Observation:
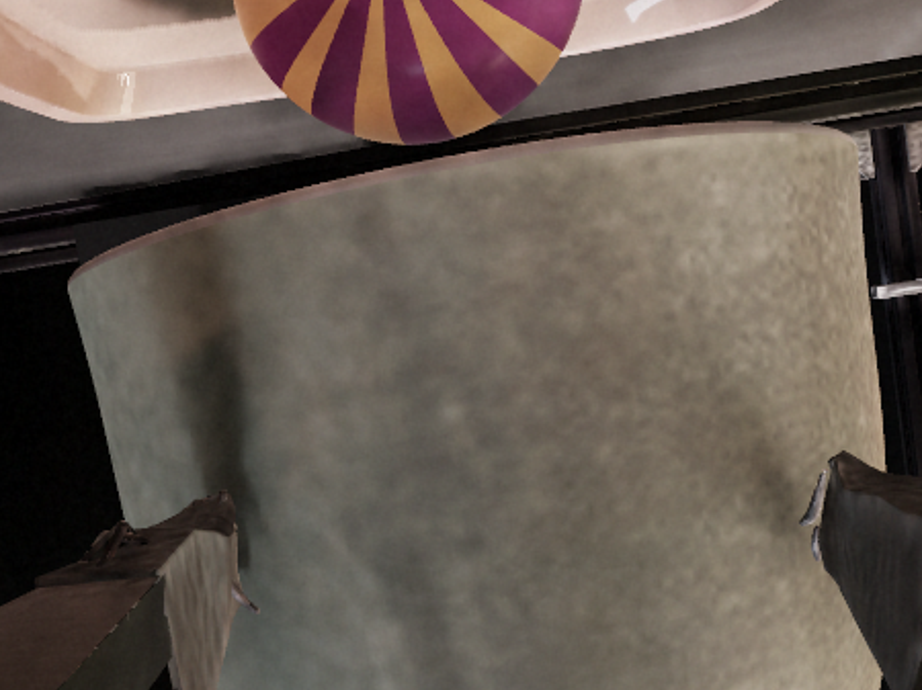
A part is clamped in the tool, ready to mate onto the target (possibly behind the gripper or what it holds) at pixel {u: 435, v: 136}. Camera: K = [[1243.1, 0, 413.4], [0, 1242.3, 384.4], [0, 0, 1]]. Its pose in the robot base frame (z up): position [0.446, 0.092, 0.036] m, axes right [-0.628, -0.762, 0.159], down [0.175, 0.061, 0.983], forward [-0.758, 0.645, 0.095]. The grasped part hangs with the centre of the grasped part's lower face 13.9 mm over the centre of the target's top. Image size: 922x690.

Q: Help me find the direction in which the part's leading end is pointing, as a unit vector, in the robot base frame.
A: [-0.08, 0.07, -0.99]
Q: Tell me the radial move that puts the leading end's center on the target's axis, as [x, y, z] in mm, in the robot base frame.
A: [1.2, 1.3, 0.0]
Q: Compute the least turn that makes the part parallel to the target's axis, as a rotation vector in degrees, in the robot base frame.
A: [-4, -4, 0]
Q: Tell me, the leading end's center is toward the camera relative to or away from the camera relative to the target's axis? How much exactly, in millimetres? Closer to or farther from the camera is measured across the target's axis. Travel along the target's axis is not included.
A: Can't tell exactly from this view: somewhere between 2.0 mm toward and 13.0 mm away. I'd look again from closer, or from another side.
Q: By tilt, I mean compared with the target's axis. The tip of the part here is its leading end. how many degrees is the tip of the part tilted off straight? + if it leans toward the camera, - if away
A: -6°
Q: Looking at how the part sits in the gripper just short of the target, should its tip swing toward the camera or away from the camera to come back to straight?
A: Its tip should swing 6° toward the camera.
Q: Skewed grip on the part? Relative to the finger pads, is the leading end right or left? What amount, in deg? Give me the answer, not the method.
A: left, 7°
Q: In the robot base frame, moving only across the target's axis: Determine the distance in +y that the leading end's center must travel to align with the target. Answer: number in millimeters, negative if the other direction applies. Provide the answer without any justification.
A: 1.3
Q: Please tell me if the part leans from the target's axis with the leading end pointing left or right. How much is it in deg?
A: left, 1°
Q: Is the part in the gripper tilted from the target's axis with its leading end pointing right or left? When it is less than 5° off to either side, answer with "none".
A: none
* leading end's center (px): (460, 220)
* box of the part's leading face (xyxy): [70, 115, 851, 290]
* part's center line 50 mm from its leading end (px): (510, 522)
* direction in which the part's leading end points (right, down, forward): [-0.16, -0.99, 0.01]
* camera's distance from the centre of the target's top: 20.5 cm
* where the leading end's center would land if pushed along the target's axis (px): (446, 134)
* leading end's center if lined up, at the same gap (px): (449, 221)
